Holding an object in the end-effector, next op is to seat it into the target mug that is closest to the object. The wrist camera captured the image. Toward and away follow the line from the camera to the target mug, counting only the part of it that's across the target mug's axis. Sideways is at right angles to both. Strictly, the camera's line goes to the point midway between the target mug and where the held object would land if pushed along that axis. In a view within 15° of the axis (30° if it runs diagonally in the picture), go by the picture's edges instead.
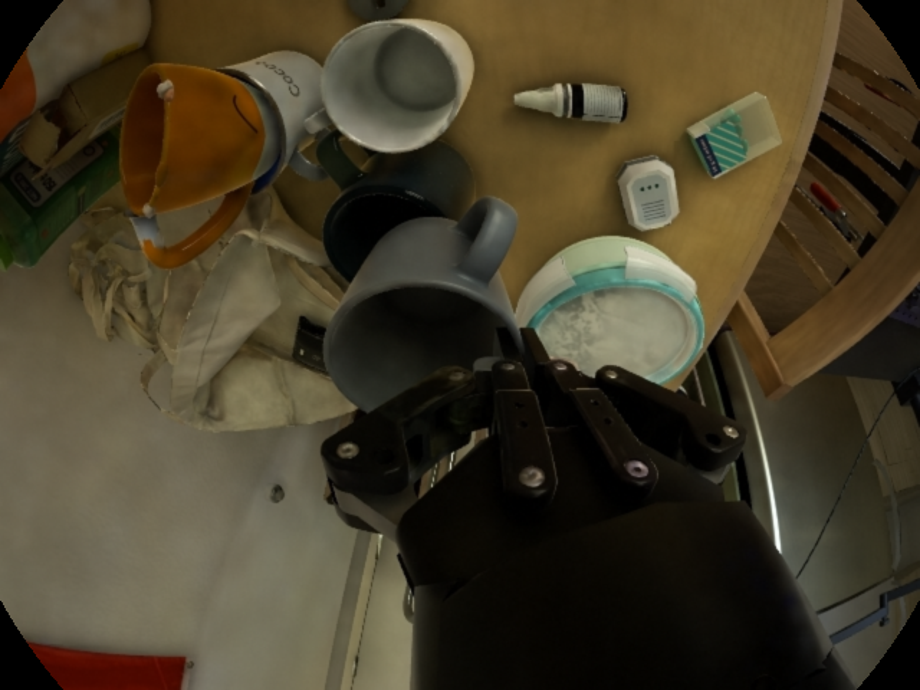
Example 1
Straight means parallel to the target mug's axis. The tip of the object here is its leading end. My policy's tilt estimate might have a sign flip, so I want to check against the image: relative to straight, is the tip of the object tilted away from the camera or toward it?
The tip is tilted away from the camera.
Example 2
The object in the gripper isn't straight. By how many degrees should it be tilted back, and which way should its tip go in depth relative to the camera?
14°, tip toward the camera
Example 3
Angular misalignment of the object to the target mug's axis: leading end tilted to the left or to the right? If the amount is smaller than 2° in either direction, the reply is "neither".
left
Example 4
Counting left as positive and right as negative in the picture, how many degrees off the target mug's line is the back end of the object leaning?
-4°
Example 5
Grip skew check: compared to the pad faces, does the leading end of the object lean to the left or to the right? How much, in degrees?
right, 1°
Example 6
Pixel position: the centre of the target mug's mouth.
[387, 251]
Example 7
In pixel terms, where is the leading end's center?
[432, 273]
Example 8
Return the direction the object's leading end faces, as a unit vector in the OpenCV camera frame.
[-0.01, -0.65, 0.76]
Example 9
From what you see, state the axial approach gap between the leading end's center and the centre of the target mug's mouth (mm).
14 mm
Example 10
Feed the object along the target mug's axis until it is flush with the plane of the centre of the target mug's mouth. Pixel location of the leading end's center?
[436, 259]
